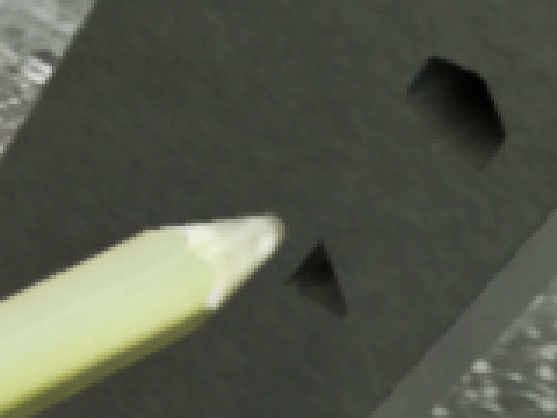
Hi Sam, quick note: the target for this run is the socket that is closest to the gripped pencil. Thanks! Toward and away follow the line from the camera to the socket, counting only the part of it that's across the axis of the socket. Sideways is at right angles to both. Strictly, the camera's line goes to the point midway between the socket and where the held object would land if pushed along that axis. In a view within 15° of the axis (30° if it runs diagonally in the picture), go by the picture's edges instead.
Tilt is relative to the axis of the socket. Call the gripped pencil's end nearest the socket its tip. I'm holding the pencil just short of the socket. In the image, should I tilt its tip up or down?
Up
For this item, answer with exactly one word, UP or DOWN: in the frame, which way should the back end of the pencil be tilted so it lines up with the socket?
DOWN
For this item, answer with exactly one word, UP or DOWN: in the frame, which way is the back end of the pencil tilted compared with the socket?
UP
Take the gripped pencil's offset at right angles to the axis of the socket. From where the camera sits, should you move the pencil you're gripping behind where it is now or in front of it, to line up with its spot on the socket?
In front
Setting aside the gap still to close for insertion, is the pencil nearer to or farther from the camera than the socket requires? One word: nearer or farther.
farther
